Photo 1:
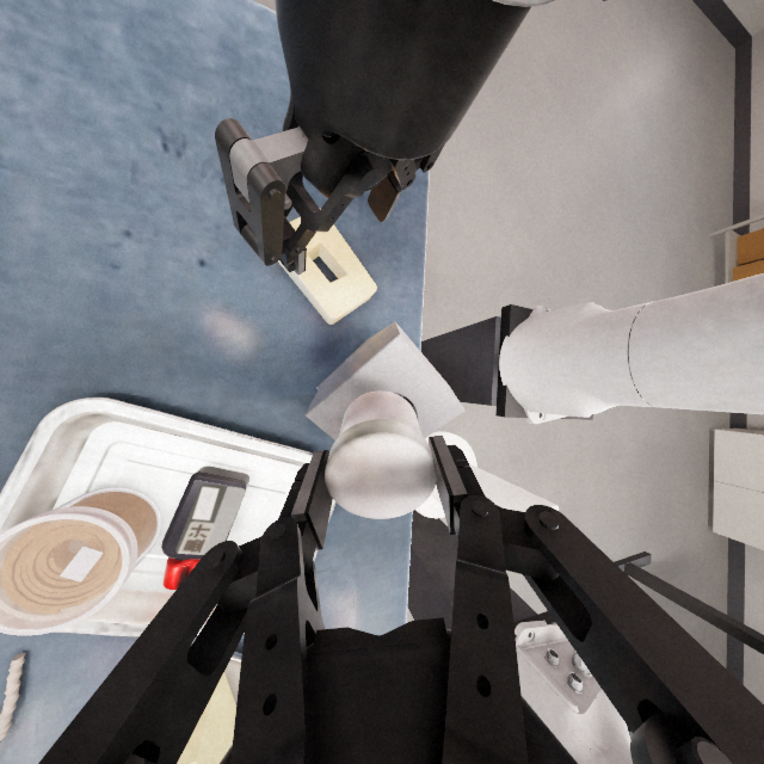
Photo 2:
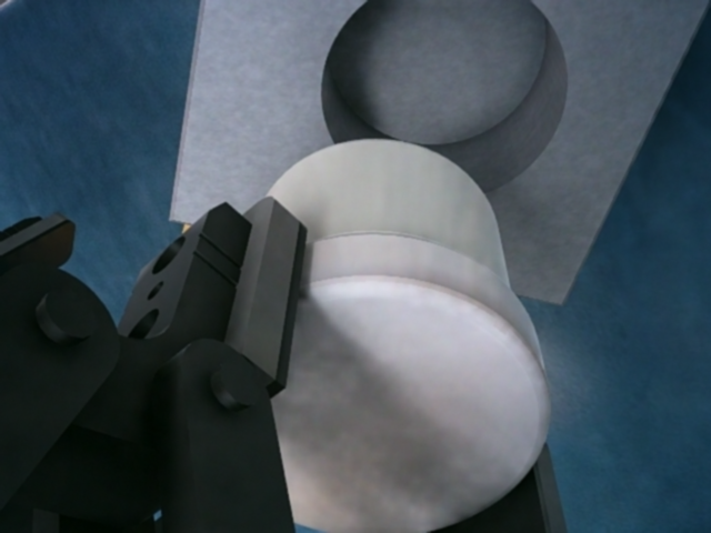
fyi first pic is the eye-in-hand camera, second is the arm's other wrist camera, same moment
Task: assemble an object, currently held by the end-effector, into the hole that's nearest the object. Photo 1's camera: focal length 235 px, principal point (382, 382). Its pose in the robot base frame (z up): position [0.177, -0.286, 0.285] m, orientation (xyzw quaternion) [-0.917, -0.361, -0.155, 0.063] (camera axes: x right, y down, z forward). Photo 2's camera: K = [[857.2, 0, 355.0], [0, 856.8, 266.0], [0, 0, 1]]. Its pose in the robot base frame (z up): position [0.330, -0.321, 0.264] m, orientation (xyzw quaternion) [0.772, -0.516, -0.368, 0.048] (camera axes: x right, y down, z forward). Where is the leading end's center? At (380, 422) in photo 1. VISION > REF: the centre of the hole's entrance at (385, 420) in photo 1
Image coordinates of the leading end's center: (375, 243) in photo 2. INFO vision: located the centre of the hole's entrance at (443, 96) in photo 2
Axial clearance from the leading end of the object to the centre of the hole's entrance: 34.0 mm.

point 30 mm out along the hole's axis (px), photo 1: (387, 443)
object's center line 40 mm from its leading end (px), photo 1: (380, 466)
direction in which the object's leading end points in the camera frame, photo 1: [-0.02, -0.40, 0.91]
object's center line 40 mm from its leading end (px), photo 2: (372, 384)
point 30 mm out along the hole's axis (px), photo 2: (453, 161)
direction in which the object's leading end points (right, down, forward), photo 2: [0.03, -0.57, 0.82]
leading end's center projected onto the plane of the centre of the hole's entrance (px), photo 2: (376, 161)
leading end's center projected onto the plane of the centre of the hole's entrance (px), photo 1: (379, 397)
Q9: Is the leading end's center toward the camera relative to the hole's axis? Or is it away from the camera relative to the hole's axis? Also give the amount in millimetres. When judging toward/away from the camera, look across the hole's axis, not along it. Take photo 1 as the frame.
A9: toward, 21.1 mm
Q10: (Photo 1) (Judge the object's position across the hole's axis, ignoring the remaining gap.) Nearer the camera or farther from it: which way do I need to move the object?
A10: Farther from it.
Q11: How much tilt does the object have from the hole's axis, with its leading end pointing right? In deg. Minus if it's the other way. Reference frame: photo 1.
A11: 0
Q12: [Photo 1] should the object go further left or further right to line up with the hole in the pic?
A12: further right
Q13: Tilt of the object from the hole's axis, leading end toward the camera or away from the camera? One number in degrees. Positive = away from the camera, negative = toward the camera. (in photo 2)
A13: 0
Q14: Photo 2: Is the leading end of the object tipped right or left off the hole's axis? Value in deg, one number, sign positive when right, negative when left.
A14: 0
